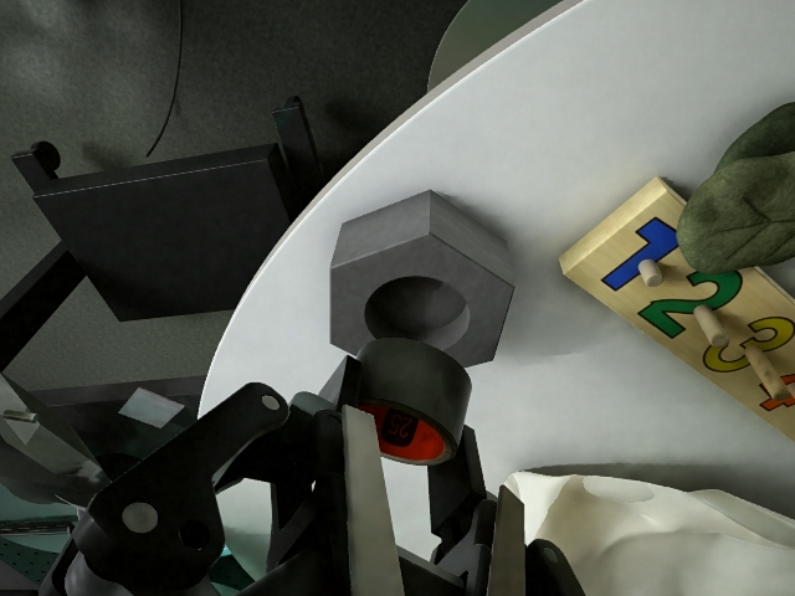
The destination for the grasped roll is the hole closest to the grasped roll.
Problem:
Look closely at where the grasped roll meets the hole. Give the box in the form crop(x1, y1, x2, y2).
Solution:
crop(260, 230, 520, 490)
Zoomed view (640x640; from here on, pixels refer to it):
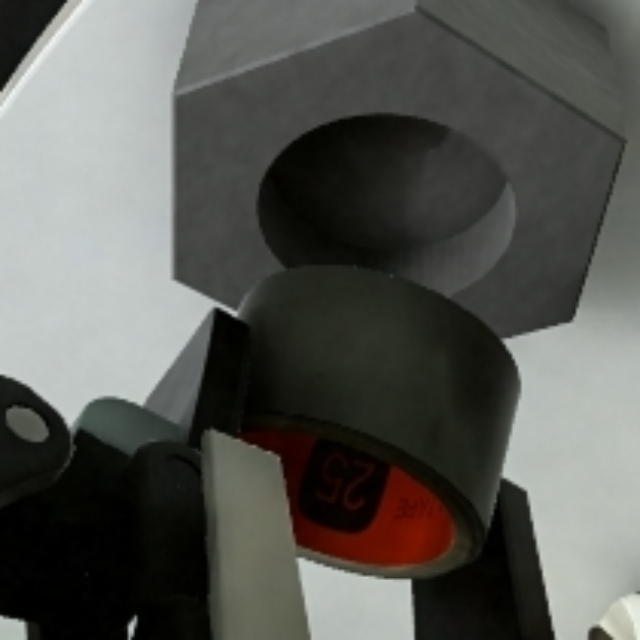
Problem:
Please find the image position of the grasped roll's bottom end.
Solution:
(377, 355)
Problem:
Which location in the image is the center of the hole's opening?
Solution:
(385, 215)
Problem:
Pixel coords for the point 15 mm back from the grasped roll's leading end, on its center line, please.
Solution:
(350, 437)
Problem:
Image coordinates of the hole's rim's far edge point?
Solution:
(380, 306)
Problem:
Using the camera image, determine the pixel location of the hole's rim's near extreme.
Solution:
(390, 113)
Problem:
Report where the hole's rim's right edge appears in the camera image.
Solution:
(514, 223)
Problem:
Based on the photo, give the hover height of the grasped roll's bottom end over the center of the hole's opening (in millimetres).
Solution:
36 mm
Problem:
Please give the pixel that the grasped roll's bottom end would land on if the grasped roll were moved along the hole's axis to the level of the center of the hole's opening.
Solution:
(385, 205)
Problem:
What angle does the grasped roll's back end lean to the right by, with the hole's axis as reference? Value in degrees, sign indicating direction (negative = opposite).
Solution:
-13
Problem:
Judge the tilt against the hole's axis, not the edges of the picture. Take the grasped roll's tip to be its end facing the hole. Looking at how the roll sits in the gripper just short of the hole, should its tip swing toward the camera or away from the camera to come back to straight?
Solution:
Its tip should swing 9° away from the camera.
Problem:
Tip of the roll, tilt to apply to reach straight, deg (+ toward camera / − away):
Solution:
-9°
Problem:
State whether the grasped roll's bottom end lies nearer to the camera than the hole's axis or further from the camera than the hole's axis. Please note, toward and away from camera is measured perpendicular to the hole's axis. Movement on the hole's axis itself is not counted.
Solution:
Nearer
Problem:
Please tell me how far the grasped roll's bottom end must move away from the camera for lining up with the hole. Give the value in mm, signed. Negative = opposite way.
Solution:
3
